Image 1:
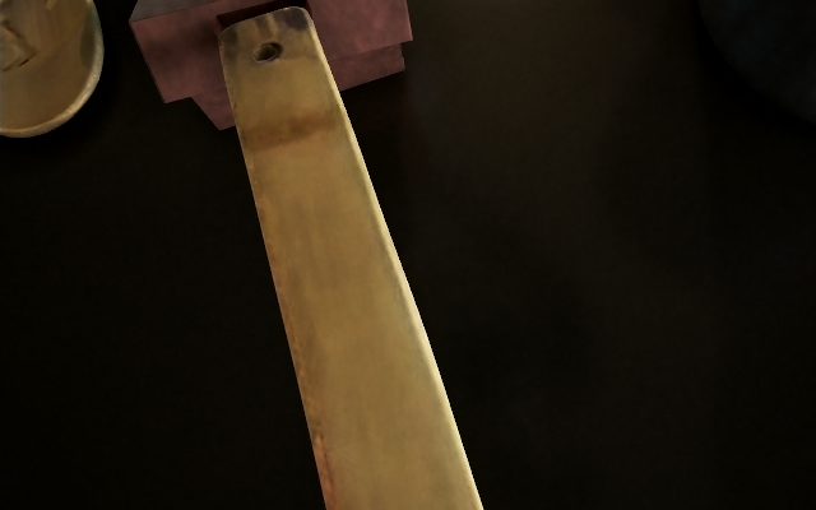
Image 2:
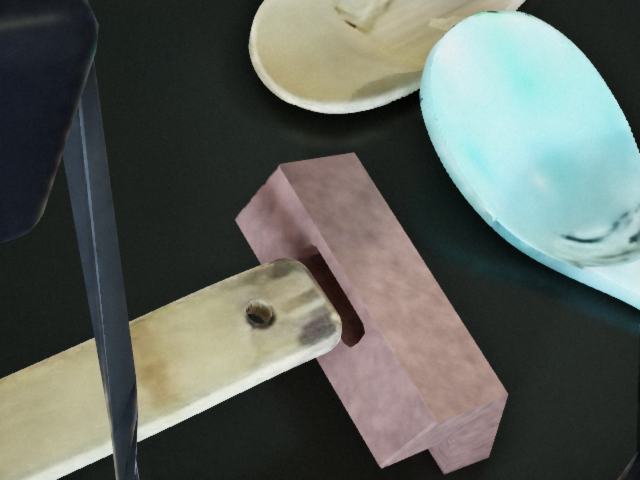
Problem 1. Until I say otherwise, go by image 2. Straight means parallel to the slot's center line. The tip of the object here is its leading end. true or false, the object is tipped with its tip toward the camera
true
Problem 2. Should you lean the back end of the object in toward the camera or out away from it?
toward
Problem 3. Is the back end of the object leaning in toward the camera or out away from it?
away
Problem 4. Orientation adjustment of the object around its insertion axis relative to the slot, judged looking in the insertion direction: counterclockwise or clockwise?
clockwise
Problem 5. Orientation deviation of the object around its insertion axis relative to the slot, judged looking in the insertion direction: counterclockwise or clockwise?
counterclockwise
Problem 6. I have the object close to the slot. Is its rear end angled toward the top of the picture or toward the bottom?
Bottom
